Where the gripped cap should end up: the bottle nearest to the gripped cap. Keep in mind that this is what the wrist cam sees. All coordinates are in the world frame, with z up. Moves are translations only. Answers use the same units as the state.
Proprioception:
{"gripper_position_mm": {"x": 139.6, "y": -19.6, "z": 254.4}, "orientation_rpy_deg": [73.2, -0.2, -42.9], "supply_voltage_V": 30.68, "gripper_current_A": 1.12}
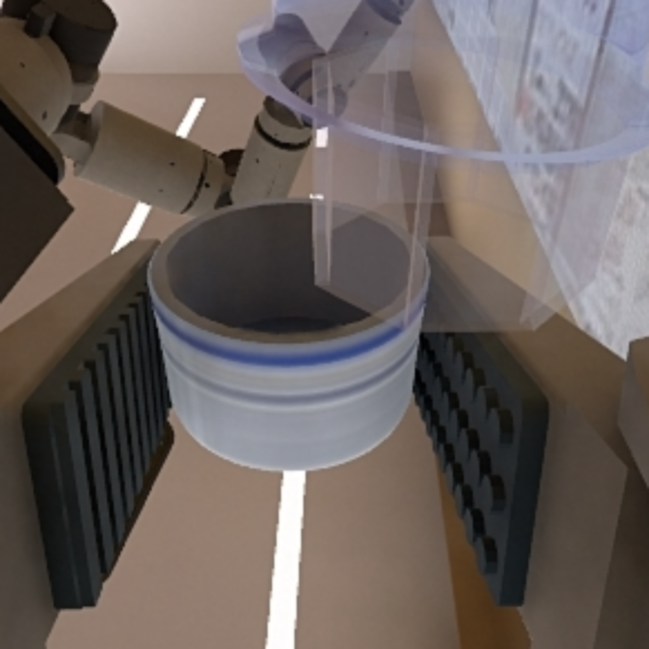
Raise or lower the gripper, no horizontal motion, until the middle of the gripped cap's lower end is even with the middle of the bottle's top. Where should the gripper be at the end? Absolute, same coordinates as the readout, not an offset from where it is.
{"x": 139.6, "y": -19.6, "z": 247.5}
